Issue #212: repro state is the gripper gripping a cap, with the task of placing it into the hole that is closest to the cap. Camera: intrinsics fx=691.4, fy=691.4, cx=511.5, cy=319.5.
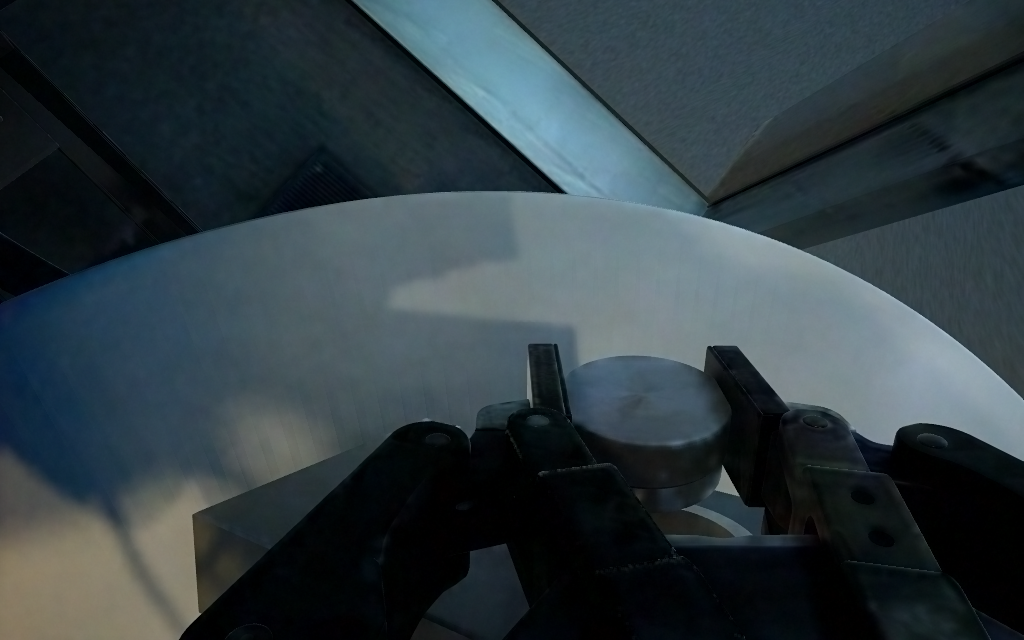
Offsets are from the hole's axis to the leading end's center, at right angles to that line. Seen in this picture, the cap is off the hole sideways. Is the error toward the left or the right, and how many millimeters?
Toward the left, 5.7 mm
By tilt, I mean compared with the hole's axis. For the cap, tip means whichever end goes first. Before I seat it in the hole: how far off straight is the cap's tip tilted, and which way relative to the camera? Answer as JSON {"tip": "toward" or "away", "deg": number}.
{"tip": "away", "deg": 14}
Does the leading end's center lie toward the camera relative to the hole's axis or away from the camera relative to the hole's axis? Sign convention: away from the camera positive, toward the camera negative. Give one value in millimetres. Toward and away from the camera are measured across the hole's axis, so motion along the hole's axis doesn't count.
-3.4
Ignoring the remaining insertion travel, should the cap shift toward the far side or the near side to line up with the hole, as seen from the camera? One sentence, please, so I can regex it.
It should shift toward the far side.
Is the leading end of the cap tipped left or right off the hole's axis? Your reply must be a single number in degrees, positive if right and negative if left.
0
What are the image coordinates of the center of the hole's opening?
[657, 541]
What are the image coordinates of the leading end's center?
[638, 459]
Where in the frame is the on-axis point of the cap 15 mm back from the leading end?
[641, 405]
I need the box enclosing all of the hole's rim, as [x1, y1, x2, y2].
[574, 504, 744, 588]
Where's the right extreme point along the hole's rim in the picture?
[744, 552]
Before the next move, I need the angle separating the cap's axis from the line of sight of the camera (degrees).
54 degrees
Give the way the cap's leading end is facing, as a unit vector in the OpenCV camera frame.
[0.02, 0.91, 0.42]
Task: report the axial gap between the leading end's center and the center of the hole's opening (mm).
22.0 mm
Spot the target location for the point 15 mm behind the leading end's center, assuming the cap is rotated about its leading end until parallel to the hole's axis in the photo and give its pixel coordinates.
[642, 398]
